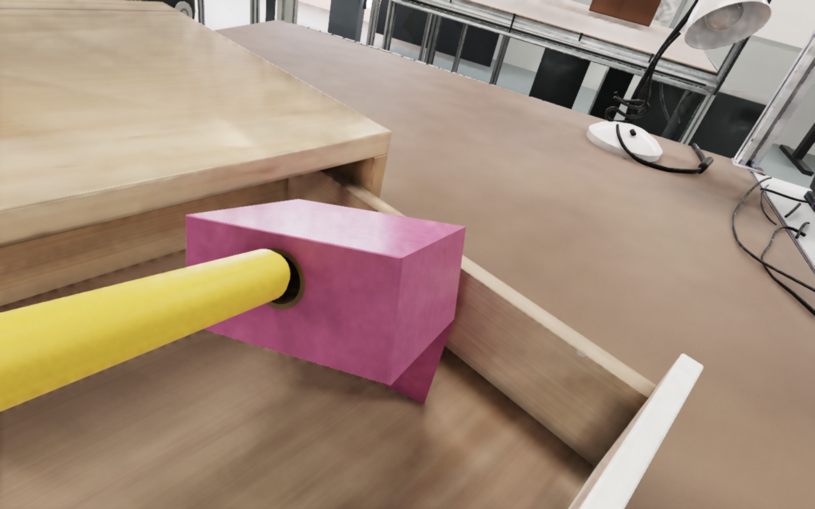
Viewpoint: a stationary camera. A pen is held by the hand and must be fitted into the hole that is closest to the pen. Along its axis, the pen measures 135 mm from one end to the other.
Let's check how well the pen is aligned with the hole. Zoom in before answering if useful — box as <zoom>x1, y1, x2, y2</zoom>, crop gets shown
<zoom>160, 120, 400, 360</zoom>
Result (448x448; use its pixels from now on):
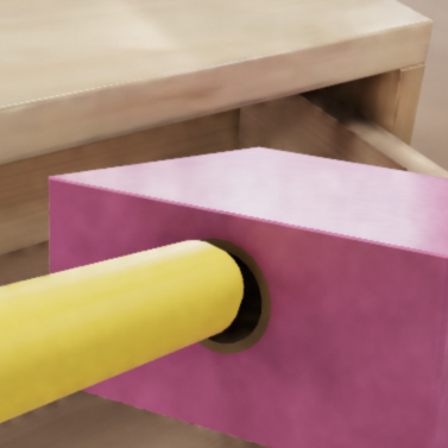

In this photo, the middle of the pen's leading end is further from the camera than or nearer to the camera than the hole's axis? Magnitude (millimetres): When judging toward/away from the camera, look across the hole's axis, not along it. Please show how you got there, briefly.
Leading end at (211, 283), hole at (219, 297)
Gap along the axis ≈ 3.9 mm
Pushed straight in, it lands at (227, 277)
Its miss has a component of 14.0 px nearer to the camera
Scale that way ≈ 5.1 px/mm
Offset = 14.0 / 5.1 = 2.7 mm
=> 2.7 mm nearer

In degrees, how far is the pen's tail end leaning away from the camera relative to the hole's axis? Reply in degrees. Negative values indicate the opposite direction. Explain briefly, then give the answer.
If it were straight, the pen would be seen about 40° from end-on
It's seen about 39° from end-on
Its tail end leans 40 - 39 = 1° nearer to the camera, so its leading end points further from the camera
=> -1
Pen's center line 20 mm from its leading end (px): (116, 314)
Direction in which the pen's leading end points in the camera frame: [0.37, -0.17, 0.91]
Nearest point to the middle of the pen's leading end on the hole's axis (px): (204, 303)
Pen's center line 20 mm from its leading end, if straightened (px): (116, 316)
